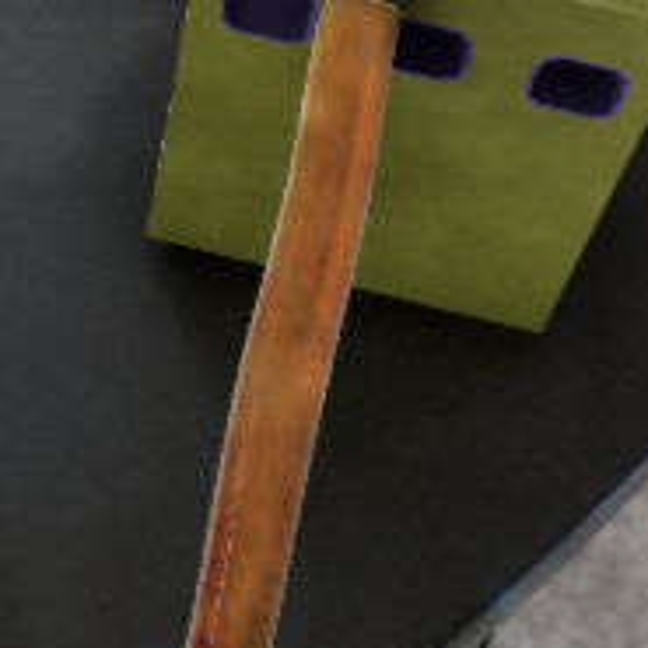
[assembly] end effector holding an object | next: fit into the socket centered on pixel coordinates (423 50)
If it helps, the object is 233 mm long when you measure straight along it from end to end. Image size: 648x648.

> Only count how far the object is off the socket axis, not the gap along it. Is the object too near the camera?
Yes

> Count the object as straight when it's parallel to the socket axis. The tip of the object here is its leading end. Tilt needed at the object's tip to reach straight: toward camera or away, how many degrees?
Toward, 6°

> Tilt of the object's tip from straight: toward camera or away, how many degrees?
Away, 6°

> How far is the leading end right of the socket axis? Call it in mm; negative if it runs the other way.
-8.4

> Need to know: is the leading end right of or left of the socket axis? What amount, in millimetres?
8.4 mm left

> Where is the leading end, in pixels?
(360, 13)

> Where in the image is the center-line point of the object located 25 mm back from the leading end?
(327, 169)

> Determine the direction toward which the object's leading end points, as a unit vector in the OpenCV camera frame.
[0.20, -0.86, 0.46]

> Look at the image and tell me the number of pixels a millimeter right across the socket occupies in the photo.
8.2

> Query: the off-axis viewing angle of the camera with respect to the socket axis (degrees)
50

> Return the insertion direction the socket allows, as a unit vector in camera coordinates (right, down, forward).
[0.23, -0.90, 0.37]

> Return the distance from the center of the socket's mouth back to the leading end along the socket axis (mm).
2.5

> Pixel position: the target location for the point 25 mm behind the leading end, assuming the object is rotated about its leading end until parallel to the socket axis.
(320, 182)

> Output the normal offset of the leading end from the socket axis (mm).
11.0
